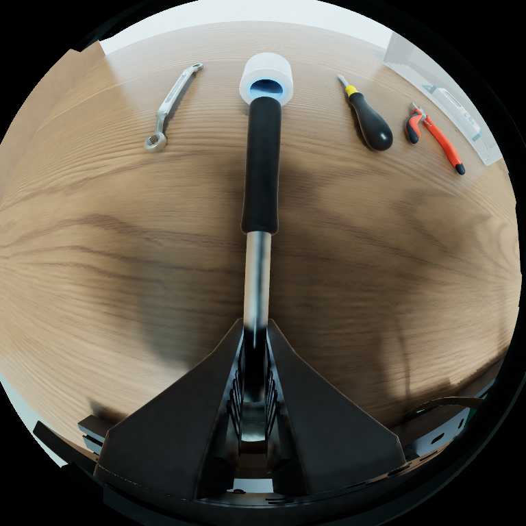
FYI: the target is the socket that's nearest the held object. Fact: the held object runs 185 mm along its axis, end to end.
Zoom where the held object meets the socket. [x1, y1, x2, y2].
[170, 50, 330, 210]
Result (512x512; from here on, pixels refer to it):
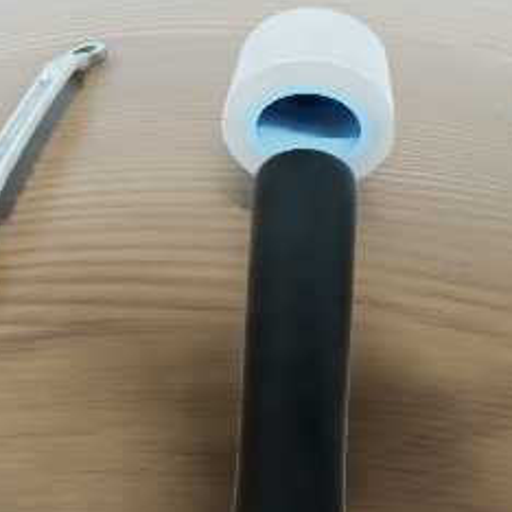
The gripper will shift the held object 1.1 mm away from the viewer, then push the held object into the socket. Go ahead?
Not yet. That move goes the wrong way. Tilt the held object's tail end 5° toward the viewer, pivoting on its leading end. Shift the held object 1.1 mm toward the viewer. Then push it straight in.
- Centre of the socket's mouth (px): [308, 129]
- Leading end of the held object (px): [306, 171]
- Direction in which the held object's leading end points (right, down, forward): [0.04, -0.99, 0.09]
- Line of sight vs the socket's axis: 30°
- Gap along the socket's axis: 16.1 mm
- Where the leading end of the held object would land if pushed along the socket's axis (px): [309, 133]
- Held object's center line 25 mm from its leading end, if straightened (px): [301, 248]
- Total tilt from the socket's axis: 5°
